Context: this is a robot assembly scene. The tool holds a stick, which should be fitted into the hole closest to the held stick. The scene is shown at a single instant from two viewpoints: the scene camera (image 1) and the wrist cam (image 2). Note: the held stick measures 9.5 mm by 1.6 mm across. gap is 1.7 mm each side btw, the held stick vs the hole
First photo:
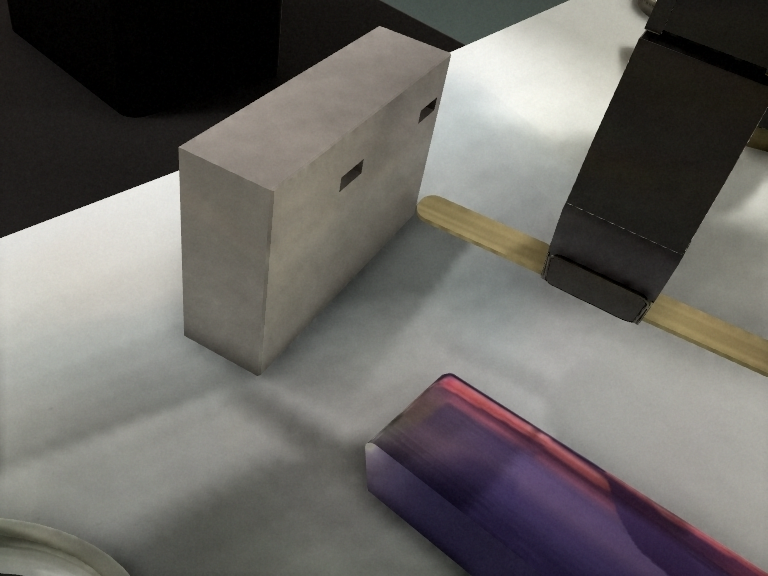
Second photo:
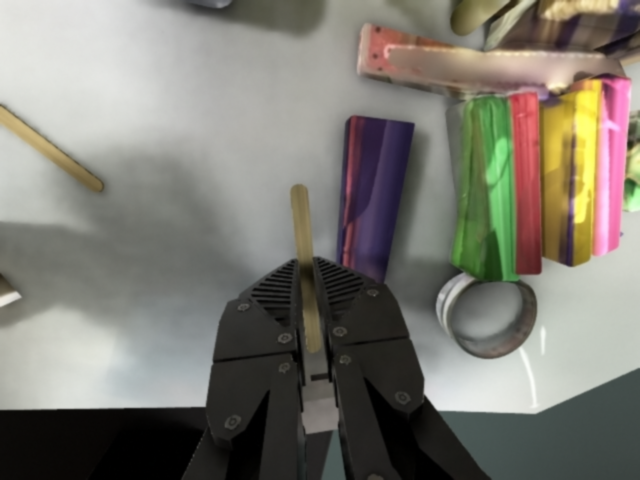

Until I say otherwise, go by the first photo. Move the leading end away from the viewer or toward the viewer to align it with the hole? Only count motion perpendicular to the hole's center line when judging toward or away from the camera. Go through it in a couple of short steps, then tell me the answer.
The first photo: leading end at (419,203), hole at (351,175)
The second photo: leading end at (314,351), hole at (319,376)
Let g be the gap along the axis, d the offset away from the first photo's camera, and s the offset downward in the first photo
s ≈ -0.6 mm
In the first photo it looks 20.8 mm out along the axis: 0.93 g + 0.36 d = 20.8
In the second photo it looks -1.6 mm across the axis (right is positive): -0.8 d + 0.6 s = -1.6
Solving: g = 21.8 mm, d = 1.6 mm
So: toward

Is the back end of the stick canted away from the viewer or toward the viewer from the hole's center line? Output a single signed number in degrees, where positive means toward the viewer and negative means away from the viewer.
1

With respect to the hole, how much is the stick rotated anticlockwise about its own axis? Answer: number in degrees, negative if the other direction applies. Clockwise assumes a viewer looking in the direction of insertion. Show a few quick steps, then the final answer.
Across its leading end, its midline runs from (413,211) to (425,195)
Matched to the hole, that would run from (413,209) to (425,197)
So it's rolled about 14° anticlockwise
So: 14

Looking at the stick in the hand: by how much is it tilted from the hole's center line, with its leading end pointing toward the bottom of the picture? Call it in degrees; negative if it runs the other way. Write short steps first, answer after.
Leading end at (419,203)
50 mm back along its center line: (583,276)
If it were straight, that would be at (583,276)
The difference has a component of 0.3 px toward the top of the picture
At about 3.77 px/mm, that's 0.3 / 3.77 = 0.1 mm
Its back end leans asin(0.1 / 50) = 0° that way
So: 0

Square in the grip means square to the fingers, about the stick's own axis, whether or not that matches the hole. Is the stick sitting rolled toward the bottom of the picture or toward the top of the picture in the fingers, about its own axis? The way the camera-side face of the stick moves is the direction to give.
down
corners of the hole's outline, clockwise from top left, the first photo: (341,177), (363,158), (361,173), (339,192)
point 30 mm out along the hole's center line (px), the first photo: (443,216)
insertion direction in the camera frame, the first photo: [-0.87, -0.42, 0.26]
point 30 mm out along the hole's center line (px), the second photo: (315,341)
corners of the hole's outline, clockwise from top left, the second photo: (310,375), (328,372), (329,378), (310,381)
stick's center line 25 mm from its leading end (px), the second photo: (311,320)
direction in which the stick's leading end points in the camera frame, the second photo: [0.07, 0.95, 0.31]
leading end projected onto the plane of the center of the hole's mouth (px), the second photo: (317,376)
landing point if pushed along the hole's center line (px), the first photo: (354,174)

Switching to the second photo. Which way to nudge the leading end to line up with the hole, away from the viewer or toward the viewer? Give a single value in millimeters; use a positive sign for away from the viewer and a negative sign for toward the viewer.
-0.4

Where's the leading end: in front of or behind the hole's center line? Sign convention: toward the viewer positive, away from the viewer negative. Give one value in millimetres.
-0.4
